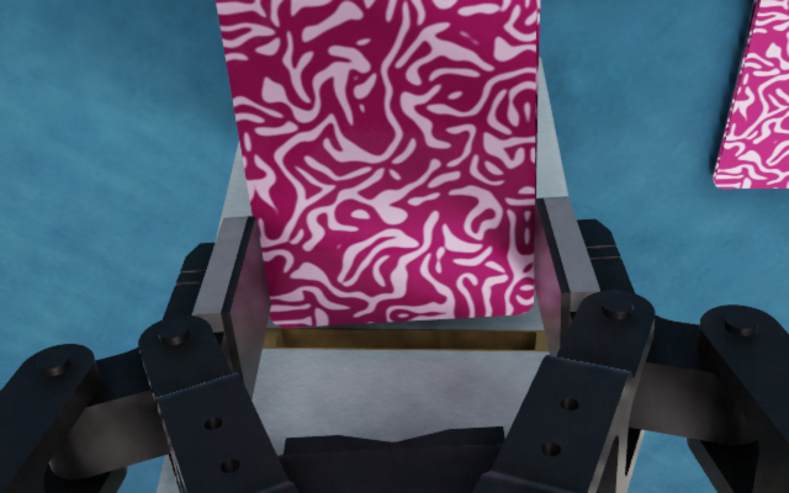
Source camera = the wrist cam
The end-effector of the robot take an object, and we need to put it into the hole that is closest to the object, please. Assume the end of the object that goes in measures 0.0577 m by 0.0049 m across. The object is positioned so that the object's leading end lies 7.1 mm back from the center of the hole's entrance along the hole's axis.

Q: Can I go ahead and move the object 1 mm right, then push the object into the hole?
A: Not yet. Swing the object's back end 3.9° right and 10.8° toward the camera, pivoting on its leading end. Then make that move, and guide it straight in.
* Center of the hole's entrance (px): (406, 339)
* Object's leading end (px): (403, 317)
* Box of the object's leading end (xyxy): [276, 305, 527, 330]
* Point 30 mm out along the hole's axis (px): (408, 239)
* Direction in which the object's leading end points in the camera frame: [0.06, 0.85, 0.52]
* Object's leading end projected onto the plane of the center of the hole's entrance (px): (403, 339)
